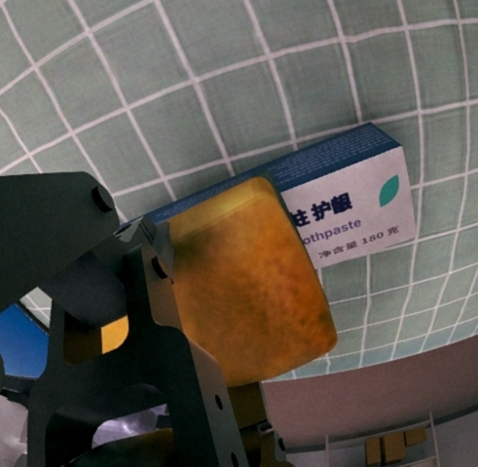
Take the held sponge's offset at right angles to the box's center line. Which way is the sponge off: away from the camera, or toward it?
toward

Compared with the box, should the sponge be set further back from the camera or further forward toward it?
Further back

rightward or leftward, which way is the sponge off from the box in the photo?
leftward

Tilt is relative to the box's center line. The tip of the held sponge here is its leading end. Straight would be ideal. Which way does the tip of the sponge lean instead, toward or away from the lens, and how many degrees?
Away from the lens, 14°

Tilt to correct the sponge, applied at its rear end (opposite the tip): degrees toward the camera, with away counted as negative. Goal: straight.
-14°

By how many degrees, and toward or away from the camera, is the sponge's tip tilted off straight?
14 degrees, away from the camera.

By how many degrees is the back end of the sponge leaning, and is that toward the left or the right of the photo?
5°, toward the left.

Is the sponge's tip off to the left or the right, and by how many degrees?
The right, 5°

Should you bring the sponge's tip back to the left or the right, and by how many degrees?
The left, 5°
